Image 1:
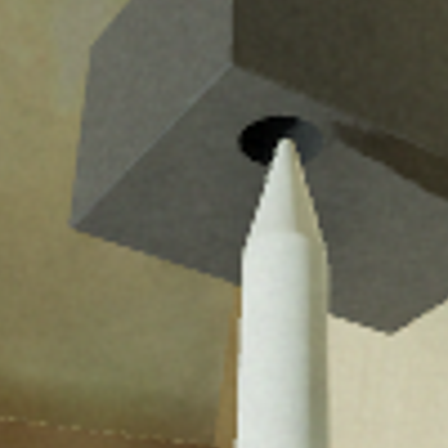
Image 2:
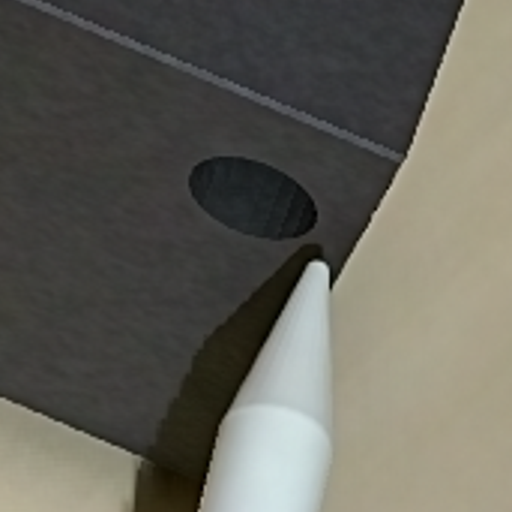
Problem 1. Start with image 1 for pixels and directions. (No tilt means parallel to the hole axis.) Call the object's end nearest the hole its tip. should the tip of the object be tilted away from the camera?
no
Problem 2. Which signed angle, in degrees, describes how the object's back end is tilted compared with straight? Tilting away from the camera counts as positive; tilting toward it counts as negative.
-6.8°
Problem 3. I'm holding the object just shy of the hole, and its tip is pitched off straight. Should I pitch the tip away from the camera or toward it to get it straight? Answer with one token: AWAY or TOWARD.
TOWARD
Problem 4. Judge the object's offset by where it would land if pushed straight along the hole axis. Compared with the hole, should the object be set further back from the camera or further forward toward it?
Further back
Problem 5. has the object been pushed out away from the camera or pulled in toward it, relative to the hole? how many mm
pulled in toward the camera, 7.3 mm
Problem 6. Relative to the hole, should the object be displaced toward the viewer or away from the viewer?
Away from the viewer
